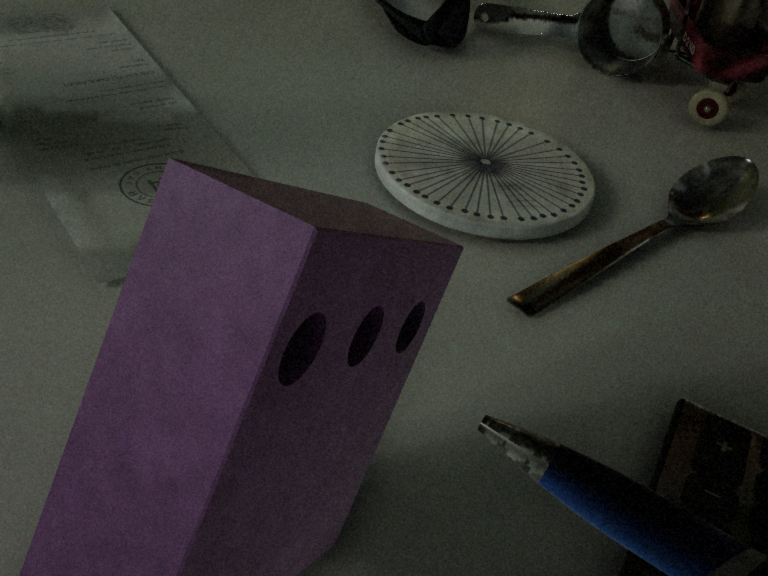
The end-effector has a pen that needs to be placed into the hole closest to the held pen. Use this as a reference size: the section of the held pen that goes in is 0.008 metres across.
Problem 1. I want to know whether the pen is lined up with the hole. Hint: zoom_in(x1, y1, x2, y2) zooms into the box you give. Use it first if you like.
zoom_in(280, 220, 630, 570)
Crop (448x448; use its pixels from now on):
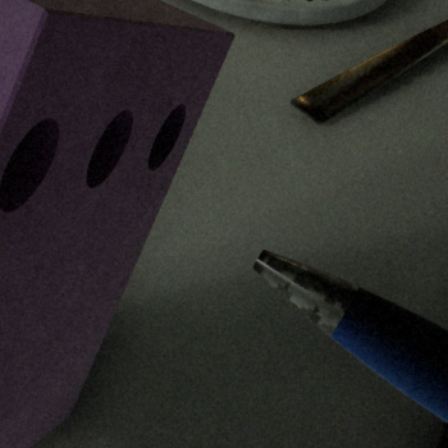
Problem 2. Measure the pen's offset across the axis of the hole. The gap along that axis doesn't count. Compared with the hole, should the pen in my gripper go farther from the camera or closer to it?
It should go closer to the camera.
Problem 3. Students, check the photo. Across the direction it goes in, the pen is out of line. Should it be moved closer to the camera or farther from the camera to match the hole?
Closer
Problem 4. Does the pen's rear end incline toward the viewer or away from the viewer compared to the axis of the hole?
away
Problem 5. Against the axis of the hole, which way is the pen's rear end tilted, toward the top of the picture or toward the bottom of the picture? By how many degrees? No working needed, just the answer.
down, 3.9°
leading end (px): (258, 258)
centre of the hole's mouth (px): (110, 149)
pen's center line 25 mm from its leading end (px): (410, 352)
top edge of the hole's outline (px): (130, 110)
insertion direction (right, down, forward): [-0.85, -0.42, 0.32]
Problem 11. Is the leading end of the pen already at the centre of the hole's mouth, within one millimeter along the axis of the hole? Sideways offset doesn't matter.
no
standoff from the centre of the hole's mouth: 27.0 mm
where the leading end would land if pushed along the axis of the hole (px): (105, 177)
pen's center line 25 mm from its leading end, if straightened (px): (417, 342)
